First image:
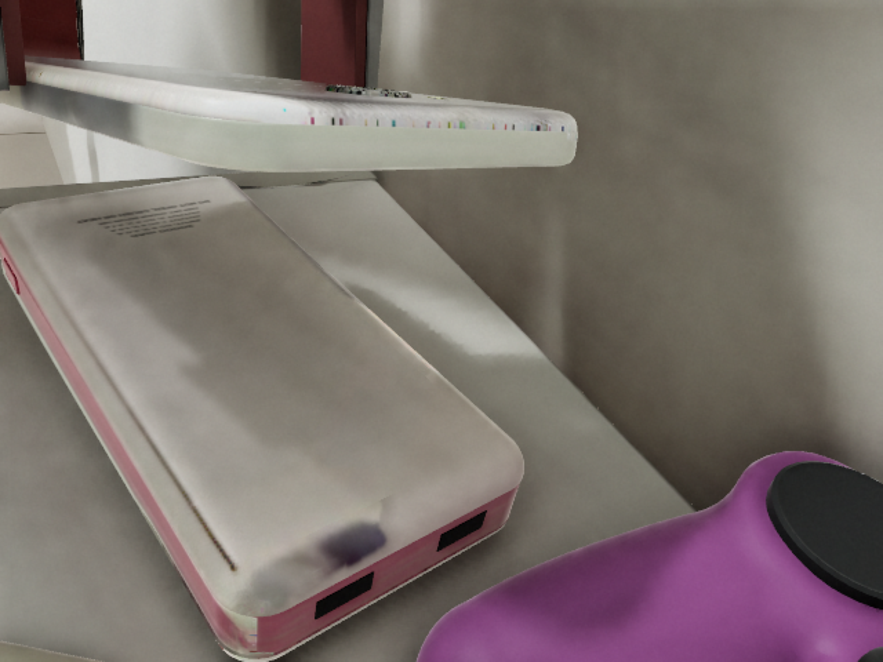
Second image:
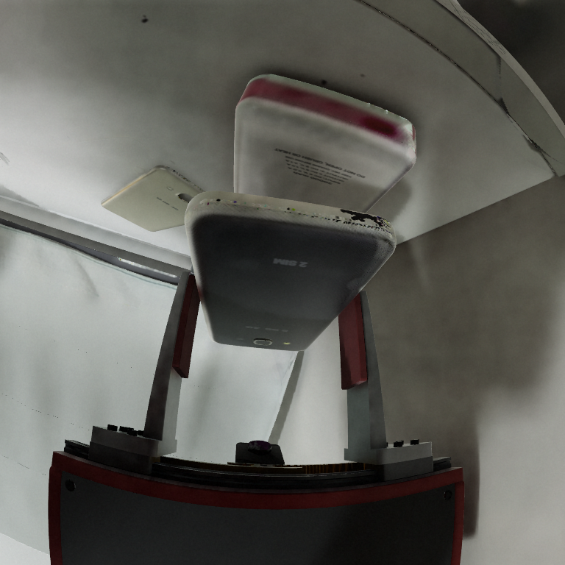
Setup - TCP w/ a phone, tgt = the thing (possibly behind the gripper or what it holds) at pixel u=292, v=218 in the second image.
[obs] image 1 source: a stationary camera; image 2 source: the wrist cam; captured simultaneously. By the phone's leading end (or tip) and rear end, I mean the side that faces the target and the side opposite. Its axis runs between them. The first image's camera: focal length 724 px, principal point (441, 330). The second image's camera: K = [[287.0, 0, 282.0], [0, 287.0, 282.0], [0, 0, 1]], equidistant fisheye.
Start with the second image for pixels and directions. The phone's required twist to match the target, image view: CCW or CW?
CW

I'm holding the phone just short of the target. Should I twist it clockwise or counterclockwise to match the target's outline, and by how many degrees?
Clockwise, 2 degrees.

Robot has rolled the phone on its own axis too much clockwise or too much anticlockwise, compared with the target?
anticlockwise

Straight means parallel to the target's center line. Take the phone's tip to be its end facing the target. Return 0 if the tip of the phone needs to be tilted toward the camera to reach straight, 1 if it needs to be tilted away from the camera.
0

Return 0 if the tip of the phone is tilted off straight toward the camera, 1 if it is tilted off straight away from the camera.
1

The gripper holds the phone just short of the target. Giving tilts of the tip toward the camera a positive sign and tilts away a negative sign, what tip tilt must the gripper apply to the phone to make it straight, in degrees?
+16°

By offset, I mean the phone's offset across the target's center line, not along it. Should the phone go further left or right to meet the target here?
right

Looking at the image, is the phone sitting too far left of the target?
Yes

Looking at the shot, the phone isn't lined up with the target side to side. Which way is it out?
Left

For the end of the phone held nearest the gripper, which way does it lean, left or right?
right

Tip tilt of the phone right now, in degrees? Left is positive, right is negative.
+9°

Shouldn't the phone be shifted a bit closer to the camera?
No

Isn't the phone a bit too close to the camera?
Yes

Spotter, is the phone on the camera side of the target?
Yes
